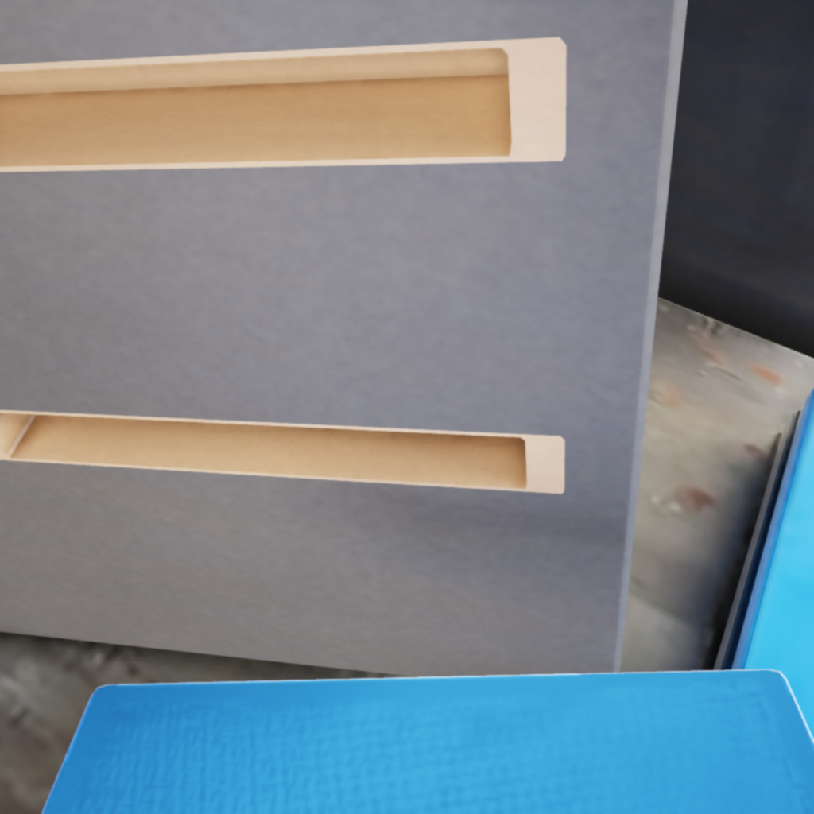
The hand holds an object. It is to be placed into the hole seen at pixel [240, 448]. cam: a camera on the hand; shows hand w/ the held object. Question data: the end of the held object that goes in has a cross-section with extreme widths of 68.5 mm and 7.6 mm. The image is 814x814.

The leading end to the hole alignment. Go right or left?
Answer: left
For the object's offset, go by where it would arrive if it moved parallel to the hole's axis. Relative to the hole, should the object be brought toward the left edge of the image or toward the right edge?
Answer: It should be brought toward the left edge.
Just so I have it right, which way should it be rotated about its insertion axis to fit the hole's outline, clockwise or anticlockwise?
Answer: Anticlockwise
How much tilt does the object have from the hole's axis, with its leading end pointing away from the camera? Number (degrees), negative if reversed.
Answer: 14
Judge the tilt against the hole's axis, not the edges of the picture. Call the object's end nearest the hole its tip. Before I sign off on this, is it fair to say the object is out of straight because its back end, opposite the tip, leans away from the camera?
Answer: No
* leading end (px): (438, 692)
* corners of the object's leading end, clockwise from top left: (104, 670), (783, 665), (769, 715), (122, 718)
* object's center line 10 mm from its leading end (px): (438, 783)
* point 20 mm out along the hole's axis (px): (184, 588)
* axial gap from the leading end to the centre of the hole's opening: 25.8 mm
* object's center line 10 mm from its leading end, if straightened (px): (422, 793)
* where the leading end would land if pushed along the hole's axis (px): (470, 492)
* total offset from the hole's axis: 28.7 mm
